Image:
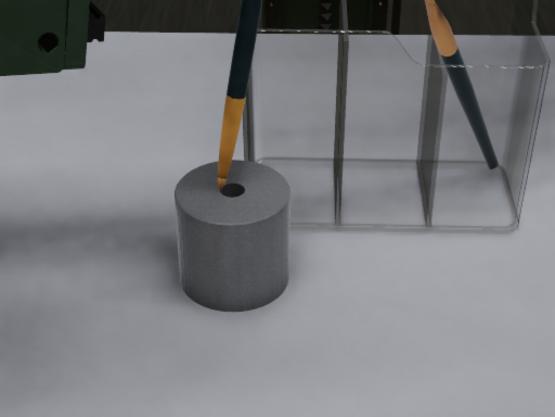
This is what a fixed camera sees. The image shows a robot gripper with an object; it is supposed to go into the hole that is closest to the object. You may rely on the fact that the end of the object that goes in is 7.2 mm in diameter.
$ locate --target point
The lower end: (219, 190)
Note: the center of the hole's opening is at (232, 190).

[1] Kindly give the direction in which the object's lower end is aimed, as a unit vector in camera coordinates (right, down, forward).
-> [-0.18, 0.86, 0.48]

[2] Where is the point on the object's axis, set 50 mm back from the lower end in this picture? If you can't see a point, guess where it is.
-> (239, 76)

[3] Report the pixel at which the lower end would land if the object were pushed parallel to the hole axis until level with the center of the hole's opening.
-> (220, 191)

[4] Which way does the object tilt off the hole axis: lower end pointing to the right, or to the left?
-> left

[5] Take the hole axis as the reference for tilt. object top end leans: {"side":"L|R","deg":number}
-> {"side":"R","deg":10}

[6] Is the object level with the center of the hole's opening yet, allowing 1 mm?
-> yes

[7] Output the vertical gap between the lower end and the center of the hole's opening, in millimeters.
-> 0.3 mm

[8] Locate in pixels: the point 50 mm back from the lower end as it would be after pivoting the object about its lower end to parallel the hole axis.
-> (216, 79)

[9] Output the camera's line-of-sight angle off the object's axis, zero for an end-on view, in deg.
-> 61°

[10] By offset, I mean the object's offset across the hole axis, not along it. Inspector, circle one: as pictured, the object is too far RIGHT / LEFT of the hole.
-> Left

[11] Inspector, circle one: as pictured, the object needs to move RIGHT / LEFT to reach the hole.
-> Right

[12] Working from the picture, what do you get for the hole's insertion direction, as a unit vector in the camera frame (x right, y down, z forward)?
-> [0.00, 0.82, 0.57]

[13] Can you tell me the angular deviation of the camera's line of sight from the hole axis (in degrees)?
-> 56°

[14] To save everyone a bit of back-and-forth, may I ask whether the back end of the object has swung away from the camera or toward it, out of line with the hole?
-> Away
